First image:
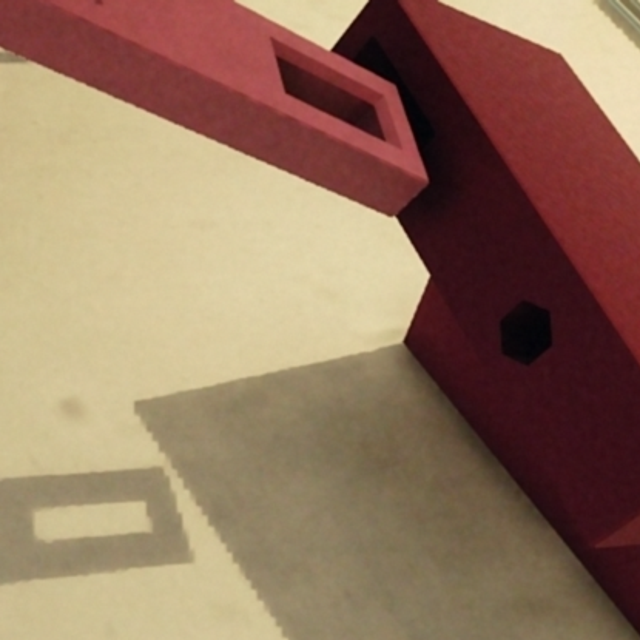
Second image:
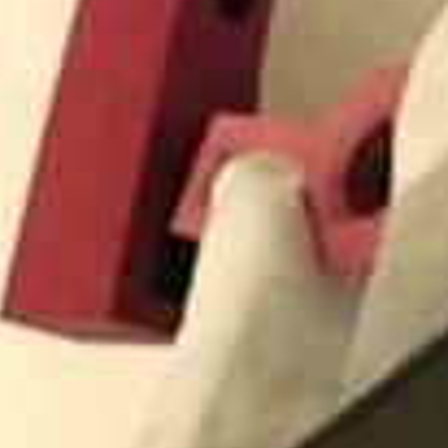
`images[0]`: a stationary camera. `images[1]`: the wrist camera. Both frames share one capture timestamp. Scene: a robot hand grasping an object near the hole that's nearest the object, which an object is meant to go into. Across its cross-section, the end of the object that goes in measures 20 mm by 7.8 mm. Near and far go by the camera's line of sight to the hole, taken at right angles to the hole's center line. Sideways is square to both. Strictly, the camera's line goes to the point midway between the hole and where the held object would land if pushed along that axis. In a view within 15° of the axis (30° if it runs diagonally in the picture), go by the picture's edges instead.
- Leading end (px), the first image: (394, 151)
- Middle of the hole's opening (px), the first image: (384, 105)
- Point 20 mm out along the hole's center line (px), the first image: (287, 74)
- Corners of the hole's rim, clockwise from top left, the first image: (373, 33), (436, 133), (396, 178), (336, 79)
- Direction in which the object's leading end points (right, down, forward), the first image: [0.80, 0.20, 0.56]
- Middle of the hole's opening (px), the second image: (185, 240)
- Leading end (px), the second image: (212, 180)
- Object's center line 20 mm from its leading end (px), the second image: (276, 192)
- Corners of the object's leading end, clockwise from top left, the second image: (214, 113), (254, 131), (210, 246), (169, 229)
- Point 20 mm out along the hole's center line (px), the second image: (255, 229)
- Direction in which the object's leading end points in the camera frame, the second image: [-0.55, 0.07, 0.83]
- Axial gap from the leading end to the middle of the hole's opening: 3.7 mm
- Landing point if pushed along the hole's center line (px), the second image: (200, 183)
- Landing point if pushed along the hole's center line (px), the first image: (411, 155)

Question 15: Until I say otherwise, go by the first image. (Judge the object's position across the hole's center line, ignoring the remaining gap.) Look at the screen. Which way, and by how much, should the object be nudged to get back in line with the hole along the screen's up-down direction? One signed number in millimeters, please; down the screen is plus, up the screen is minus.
-5.7 mm

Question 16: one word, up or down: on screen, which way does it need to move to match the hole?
up

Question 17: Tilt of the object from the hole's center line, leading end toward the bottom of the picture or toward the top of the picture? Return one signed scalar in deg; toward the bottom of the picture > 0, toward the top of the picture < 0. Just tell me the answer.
8

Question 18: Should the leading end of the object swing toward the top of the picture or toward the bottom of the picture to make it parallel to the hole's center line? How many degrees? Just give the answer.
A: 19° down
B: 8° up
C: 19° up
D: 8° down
B

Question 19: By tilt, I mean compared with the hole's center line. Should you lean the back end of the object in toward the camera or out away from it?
toward

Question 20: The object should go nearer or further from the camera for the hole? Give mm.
Further, 8.1 mm.

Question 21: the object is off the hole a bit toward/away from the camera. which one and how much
toward, 8.1 mm

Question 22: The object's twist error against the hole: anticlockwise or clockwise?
The twist error is clockwise.

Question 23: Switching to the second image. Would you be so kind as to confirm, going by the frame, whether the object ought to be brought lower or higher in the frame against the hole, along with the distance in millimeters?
Lower, 8.6 mm

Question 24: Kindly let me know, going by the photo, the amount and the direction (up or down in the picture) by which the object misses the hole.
Up, 8.6 mm
